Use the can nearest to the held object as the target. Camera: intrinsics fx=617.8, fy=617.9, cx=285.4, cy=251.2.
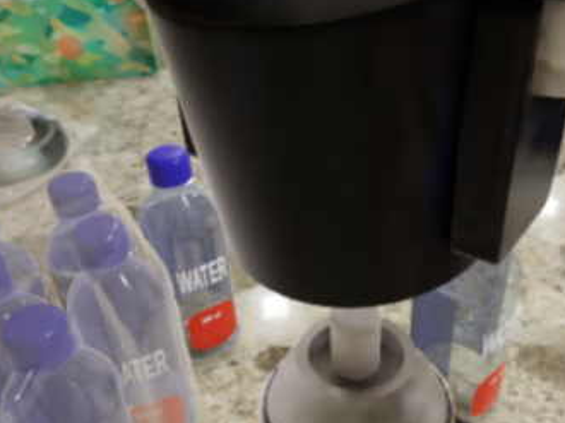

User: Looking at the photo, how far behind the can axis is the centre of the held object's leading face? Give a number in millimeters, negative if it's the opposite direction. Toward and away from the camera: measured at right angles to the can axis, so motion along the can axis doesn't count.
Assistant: -10.4
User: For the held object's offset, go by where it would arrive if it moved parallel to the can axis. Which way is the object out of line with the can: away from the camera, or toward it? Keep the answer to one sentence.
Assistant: It is out of line toward the camera.
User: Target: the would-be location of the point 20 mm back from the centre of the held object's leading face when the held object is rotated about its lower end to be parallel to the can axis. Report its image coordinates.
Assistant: (359, 100)
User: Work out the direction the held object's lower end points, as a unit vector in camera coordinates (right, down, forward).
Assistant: [0.18, 0.69, 0.70]
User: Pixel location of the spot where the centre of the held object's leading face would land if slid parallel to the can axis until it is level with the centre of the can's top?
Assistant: (358, 341)
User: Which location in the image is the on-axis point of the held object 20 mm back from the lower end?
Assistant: (346, 111)
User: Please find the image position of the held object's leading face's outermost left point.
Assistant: (227, 213)
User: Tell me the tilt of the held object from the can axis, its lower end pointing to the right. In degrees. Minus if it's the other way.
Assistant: 6
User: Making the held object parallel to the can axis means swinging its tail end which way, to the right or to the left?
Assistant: right
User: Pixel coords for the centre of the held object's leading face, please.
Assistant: (358, 202)
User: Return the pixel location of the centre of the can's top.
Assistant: (355, 310)
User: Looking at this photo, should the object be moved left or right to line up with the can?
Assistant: It should be moved left.
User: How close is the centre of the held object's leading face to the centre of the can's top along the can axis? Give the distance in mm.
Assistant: 36.2 mm
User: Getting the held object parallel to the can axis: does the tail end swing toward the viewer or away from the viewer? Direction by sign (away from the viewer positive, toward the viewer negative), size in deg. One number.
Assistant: 10
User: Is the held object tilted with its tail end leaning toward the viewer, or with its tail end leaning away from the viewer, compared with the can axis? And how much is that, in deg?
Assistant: toward, 10°
